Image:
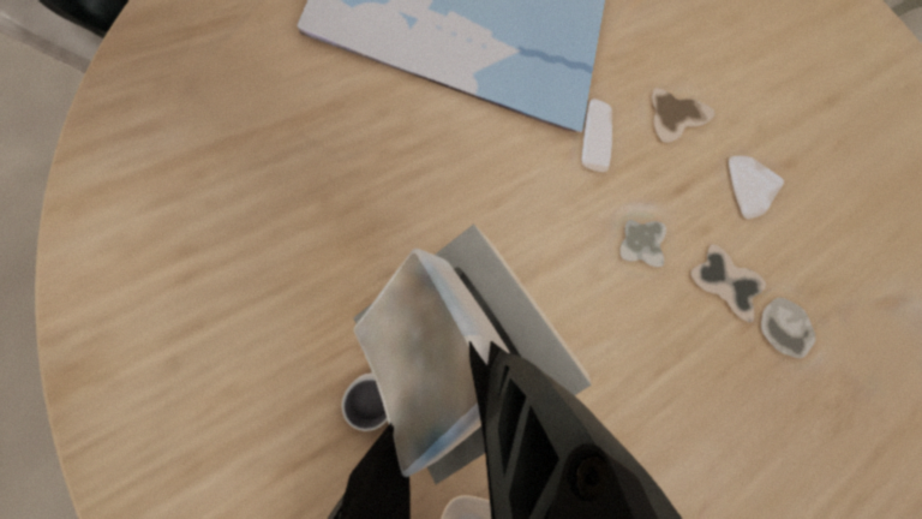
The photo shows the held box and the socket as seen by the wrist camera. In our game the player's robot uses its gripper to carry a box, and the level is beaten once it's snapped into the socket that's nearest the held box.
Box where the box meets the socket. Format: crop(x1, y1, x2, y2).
crop(340, 179, 680, 519)
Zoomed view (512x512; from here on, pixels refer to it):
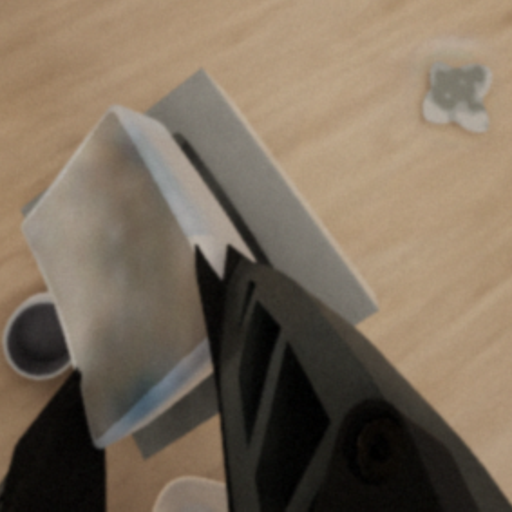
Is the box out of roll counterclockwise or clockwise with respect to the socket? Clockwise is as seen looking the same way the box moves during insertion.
counterclockwise
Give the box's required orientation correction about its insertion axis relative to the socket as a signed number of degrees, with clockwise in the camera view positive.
3°
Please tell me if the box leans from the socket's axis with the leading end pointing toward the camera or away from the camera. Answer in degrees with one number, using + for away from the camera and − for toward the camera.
-15
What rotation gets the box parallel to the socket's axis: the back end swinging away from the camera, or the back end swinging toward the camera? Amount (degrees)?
toward, 15°
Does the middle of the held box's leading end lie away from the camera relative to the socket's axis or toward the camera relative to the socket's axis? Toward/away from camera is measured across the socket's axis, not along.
toward
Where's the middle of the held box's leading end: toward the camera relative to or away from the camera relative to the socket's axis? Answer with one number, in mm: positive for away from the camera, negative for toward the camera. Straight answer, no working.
-4.9
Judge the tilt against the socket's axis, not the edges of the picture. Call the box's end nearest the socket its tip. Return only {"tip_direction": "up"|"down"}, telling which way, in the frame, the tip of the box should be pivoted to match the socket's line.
{"tip_direction": "up"}
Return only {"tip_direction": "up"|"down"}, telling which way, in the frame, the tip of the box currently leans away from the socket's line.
{"tip_direction": "down"}
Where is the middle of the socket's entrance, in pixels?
[169, 256]
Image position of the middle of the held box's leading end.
[156, 261]
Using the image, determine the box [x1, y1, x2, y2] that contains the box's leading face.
[60, 118, 293, 424]
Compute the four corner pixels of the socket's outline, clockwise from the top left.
[61, 217], [180, 127], [299, 302], [156, 397]
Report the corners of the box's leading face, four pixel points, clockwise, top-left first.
[164, 118], [293, 311], [146, 424], [60, 226]
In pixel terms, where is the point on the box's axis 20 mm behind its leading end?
[105, 262]
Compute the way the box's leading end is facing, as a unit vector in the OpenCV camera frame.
[0.57, 0.21, 0.80]
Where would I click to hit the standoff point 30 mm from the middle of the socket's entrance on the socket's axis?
[129, 263]
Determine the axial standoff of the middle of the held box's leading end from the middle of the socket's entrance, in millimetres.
23.5 mm
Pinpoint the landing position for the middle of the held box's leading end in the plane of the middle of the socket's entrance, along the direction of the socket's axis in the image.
[183, 256]
